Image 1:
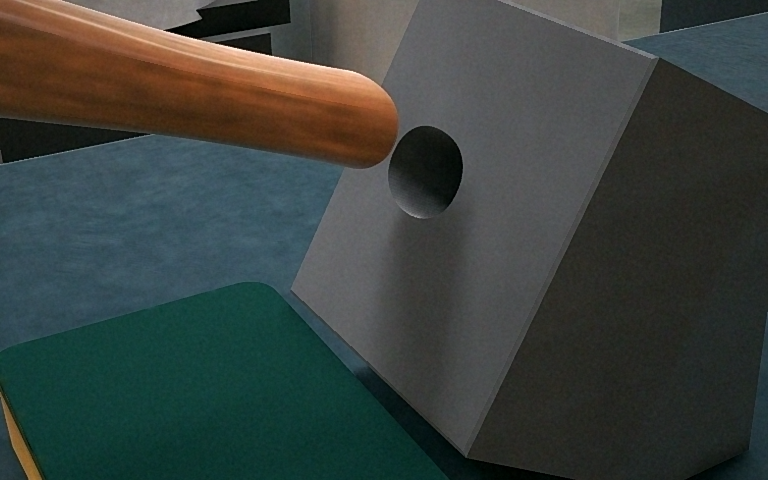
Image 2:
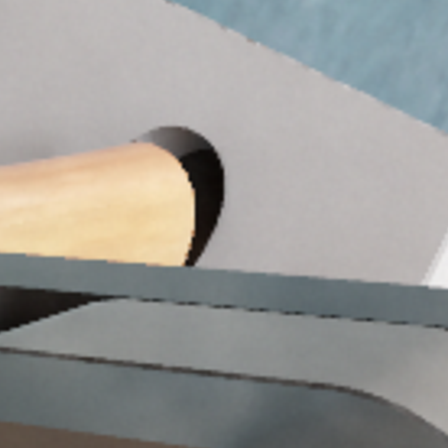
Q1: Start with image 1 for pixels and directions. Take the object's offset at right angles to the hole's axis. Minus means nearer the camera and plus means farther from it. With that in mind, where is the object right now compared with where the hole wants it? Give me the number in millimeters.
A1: -4 mm

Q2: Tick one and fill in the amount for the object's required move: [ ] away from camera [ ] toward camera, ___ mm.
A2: Away from camera, 4 mm

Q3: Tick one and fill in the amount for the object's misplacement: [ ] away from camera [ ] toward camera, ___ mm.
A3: Toward camera, 4 mm

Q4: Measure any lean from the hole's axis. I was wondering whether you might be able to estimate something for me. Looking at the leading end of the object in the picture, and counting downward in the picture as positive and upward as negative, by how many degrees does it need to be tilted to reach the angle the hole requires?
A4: +7°

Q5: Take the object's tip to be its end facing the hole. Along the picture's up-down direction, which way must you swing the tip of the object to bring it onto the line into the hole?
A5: Downward

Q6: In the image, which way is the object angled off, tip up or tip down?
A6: Tip up

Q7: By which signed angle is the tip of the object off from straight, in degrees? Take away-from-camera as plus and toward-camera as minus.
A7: +16°

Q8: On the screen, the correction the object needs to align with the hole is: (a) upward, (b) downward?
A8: (b) downward

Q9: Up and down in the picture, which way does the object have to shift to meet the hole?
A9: Down

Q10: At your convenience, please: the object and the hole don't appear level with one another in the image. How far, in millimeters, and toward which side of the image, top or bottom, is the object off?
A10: Toward the top, 5 mm
